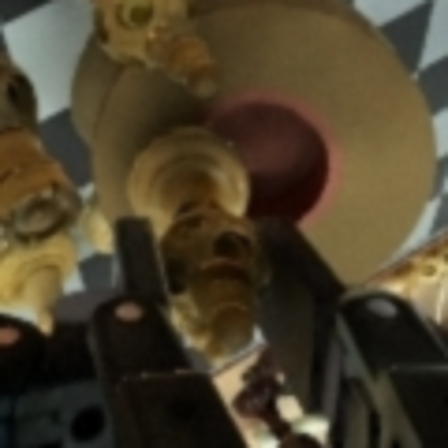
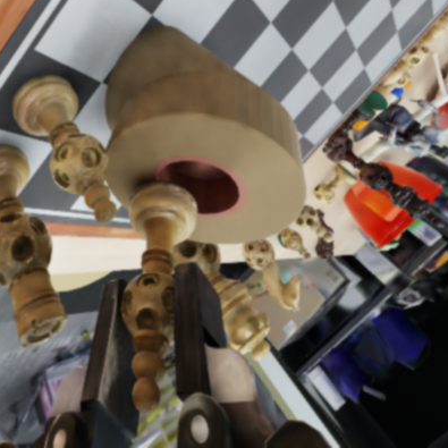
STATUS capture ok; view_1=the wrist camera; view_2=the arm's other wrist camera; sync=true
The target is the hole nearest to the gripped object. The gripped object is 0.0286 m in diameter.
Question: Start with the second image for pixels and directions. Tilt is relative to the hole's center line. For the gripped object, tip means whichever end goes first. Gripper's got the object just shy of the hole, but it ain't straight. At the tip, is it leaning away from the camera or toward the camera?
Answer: Away
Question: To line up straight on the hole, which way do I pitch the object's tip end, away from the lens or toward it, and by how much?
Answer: Toward the lens, 8°
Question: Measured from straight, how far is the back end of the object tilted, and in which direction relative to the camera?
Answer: 8°, toward the camera
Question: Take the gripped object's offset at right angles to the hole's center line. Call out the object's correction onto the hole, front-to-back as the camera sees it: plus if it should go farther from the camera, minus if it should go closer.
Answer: -11.2 mm
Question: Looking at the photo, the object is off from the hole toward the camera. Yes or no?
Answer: No
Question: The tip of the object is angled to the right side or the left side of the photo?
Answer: It is angled to the left side.
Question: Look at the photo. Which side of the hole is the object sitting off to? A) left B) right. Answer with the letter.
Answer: A
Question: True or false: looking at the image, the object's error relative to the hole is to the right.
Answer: False
